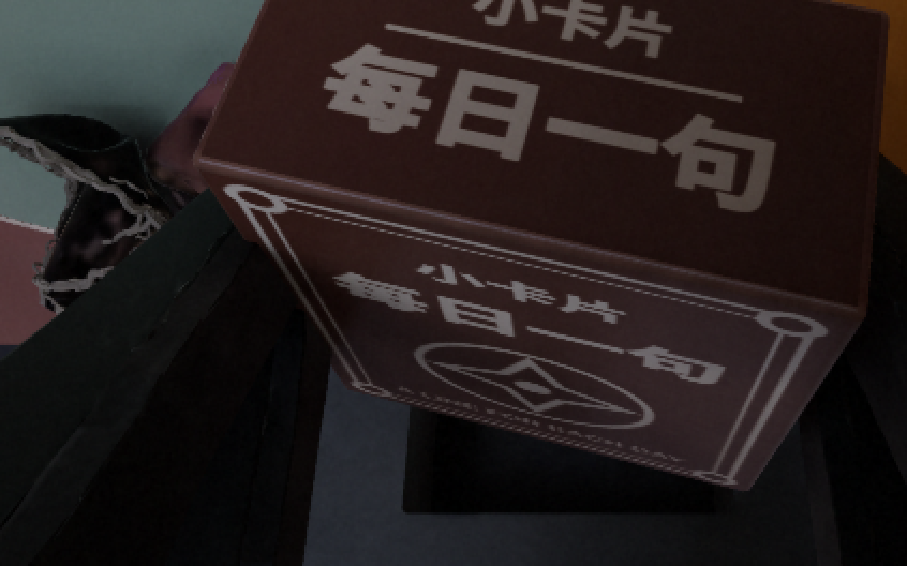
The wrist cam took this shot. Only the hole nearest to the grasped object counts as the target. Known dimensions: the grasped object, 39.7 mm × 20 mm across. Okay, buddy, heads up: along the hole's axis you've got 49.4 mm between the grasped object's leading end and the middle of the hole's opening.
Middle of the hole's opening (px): (568, 415)
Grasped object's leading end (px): (565, 334)
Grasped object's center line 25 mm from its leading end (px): (561, 248)
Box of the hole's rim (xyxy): [401, 326, 735, 513]
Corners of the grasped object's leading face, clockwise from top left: (407, 196), (776, 281), (749, 494), (343, 389)
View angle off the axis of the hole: 14°
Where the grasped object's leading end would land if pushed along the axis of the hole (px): (574, 452)
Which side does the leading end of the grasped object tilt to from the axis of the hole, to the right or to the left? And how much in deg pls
1° left
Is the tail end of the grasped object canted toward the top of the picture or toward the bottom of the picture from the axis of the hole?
Down
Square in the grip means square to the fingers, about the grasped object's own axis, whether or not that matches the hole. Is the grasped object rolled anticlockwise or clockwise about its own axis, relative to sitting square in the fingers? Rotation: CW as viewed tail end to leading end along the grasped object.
Clockwise
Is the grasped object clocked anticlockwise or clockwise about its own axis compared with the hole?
Clockwise
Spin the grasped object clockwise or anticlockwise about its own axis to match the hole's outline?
Anticlockwise
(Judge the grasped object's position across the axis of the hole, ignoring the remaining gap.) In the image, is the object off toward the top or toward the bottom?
Bottom
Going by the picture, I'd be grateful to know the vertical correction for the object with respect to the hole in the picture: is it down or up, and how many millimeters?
Up, 4.5 mm
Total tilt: 2°
